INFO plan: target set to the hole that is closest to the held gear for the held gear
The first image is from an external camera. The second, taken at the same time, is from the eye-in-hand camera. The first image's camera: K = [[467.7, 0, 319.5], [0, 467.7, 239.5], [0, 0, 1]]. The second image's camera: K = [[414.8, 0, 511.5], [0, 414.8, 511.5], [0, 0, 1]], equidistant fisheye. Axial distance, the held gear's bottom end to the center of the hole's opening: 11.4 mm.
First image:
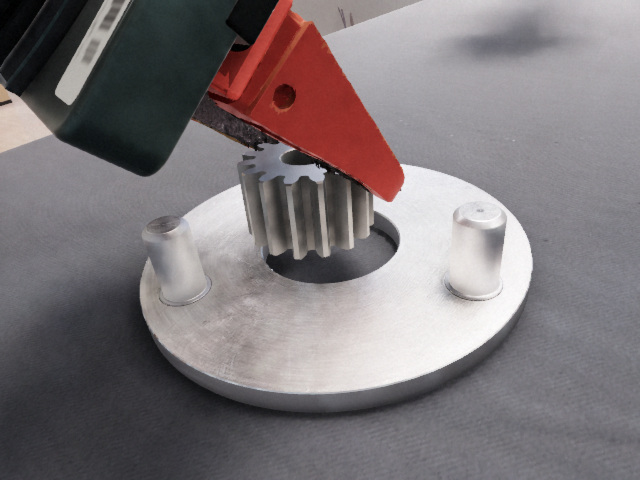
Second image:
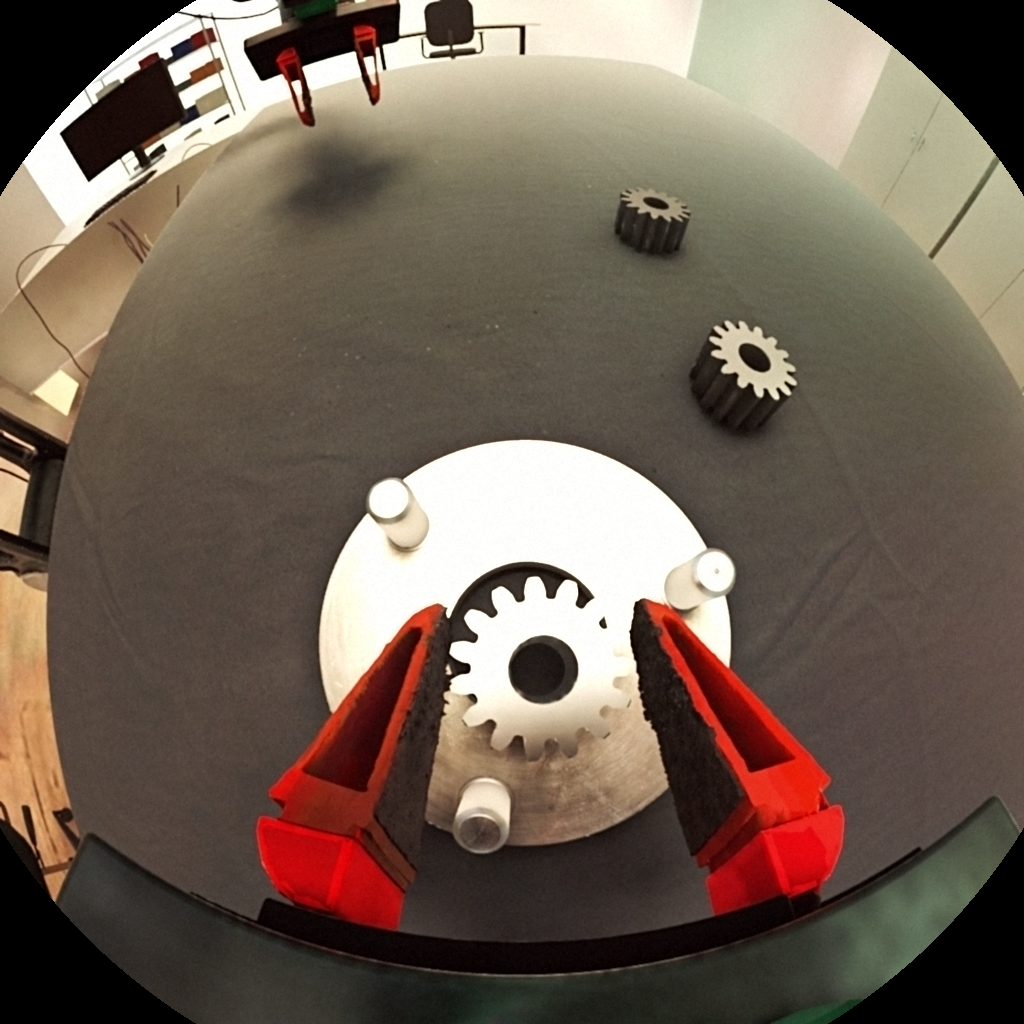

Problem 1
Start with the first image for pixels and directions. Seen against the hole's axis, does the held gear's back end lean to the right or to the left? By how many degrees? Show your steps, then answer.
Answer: Lower end at (311, 225)
20 mm back along its center line: (306, 171)
If it were straight, that would be at (304, 172)
The difference has a component of 1.8 px to the right
At about 3.12 px/mm, that's 1.8 / 3.12 = 0.6 mm
Its back end leans asin(0.6 / 20) = 2° that way, so its lower end points to the left
So: right, 2 deg

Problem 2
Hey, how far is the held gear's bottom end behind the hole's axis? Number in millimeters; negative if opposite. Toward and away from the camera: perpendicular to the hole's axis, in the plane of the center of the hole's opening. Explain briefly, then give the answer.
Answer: Lower end at (311, 225), hole at (329, 239)
Gap along the axis ≈ 11.4 mm
Pushed straight in, it lands at (315, 252)
Its miss has a component of 10.6 px toward the viewer
Scale that way ≈ 1.54 px/mm
Offset = 10.6 / 1.54 = 6.9 mm
So: -6.9

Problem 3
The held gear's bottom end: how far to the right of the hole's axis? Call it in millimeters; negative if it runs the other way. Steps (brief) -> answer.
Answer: Lower end at (311, 225), hole at (329, 239)
Gap along the axis ≈ 11.4 mm
Pushed straight in, it lands at (315, 252)
Its miss has a component of 16.2 px to the left
Scale that way ≈ 2.76 px/mm
Offset = 16.2 / 2.76 = 5.9 mm
So: -5.9
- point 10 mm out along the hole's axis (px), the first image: (327, 216)
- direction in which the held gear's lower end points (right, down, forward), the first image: [0.08, 0.85, 0.52]
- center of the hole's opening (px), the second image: (527, 640)
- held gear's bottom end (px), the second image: (537, 669)
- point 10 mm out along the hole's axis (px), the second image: (528, 639)
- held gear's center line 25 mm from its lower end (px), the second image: (543, 669)
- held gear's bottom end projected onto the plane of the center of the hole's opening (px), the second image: (535, 668)
